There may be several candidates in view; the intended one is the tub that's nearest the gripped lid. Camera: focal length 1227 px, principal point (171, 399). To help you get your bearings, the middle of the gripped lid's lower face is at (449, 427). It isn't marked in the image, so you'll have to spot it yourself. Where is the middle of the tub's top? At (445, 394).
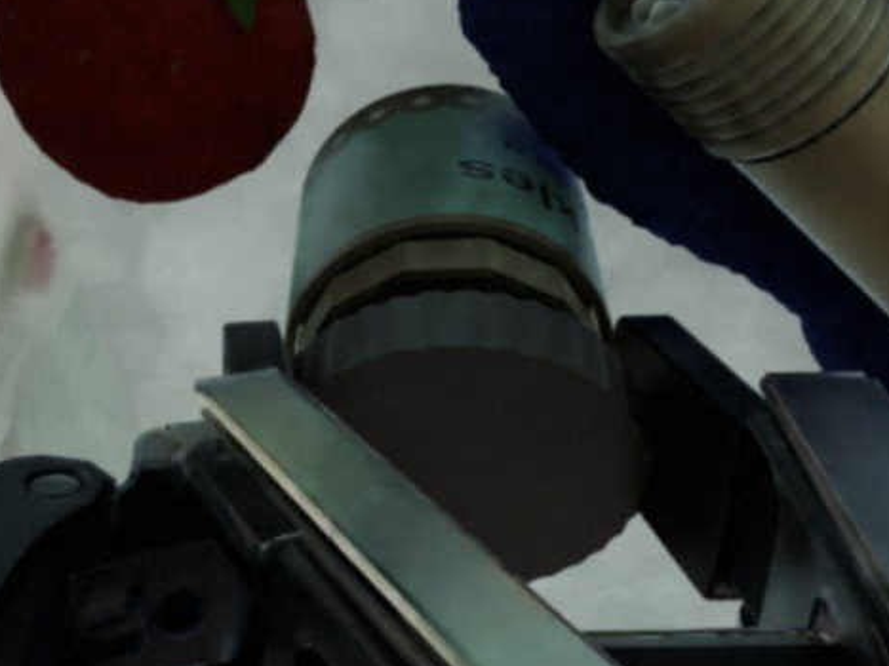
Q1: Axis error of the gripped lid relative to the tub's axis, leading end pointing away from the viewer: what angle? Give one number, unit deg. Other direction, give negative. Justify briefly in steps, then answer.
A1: Leading end at (449, 427)
10 mm back along its center line: (451, 483)
If it were straight, that would be at (451, 478)
The difference has a component of 5.6 px away from the viewer
At about 5.64 px/mm, that's 5.6 / 5.64 = 1.0 mm
Its rear end leans asin(1.0 / 10) = 6° that way, so its leading end points toward the viewer
Answer: -6

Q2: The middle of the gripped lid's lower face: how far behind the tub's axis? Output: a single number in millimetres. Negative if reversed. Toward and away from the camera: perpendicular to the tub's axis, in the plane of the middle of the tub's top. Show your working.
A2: Leading end at (449, 427), tub at (445, 394)
Gap along the axis ≈ 7.7 mm
Pushed straight on, it lands at (448, 391)
Its miss has a component of 2.9 px toward the viewer
Scale that way ≈ 5.52 px/mm
Offset = 2.9 / 5.52 = 0.5 mm
Answer: -0.5

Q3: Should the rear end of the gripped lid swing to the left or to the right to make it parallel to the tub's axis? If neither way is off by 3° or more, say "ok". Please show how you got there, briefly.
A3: Leading end at (449, 427)
10 mm back along its center line: (451, 483)
If it were straight, that would be at (451, 478)
The difference has a component of 0.5 px to the left
At about 7.94 px/mm, that's 0.5 / 7.94 = 0.1 mm
Its rear end leans asin(0.1 / 10) = 1° that way, so its leading end points to the right
Answer: ok
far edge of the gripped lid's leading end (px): (454, 539)
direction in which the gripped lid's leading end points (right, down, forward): [0.13, -0.71, 0.69]
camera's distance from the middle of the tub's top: 17.6 cm
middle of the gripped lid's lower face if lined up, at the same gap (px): (447, 430)
